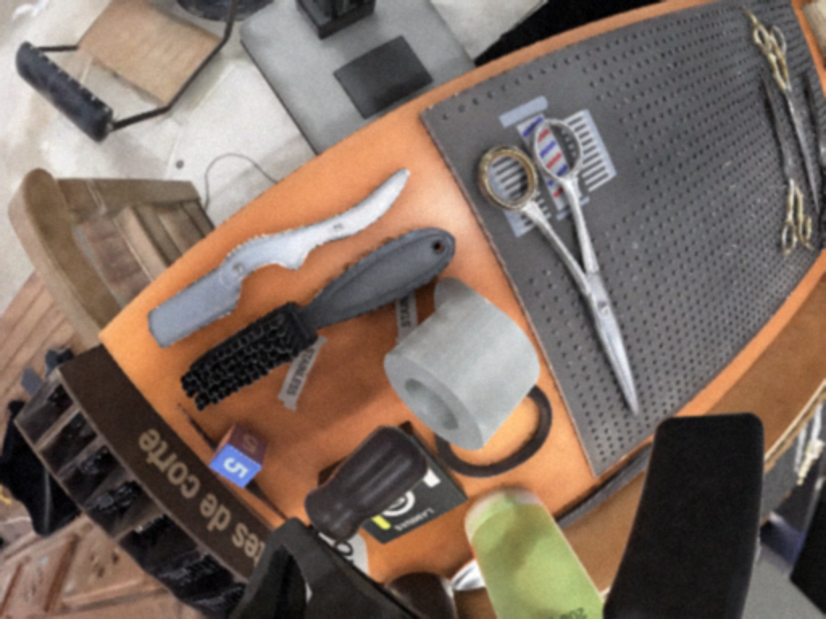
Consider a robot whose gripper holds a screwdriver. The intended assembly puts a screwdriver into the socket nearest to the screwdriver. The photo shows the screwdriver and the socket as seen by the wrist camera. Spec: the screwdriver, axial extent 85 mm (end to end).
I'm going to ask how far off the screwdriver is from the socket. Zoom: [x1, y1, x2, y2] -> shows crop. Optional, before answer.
[250, 350, 470, 570]
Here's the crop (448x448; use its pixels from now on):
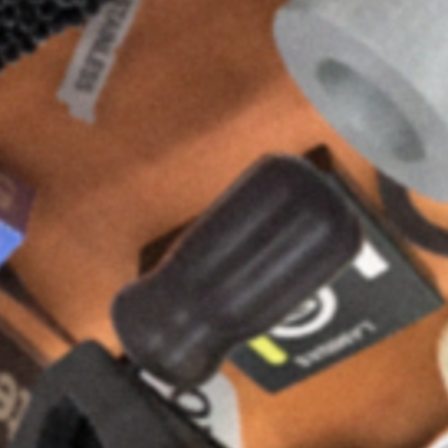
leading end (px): [331, 185]
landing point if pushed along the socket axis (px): [383, 132]
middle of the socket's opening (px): [368, 112]
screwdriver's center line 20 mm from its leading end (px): [250, 260]
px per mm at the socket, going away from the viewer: 1.7
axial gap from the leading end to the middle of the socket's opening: 14.0 mm
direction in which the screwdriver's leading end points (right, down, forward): [0.72, -0.64, 0.27]

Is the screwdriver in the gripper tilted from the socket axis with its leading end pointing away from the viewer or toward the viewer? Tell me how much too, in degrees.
11 degrees toward

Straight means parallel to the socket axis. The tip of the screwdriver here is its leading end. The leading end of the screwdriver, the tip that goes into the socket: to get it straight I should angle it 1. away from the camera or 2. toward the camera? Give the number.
1
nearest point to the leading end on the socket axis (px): [315, 165]
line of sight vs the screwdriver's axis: 88 degrees
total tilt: 11 degrees
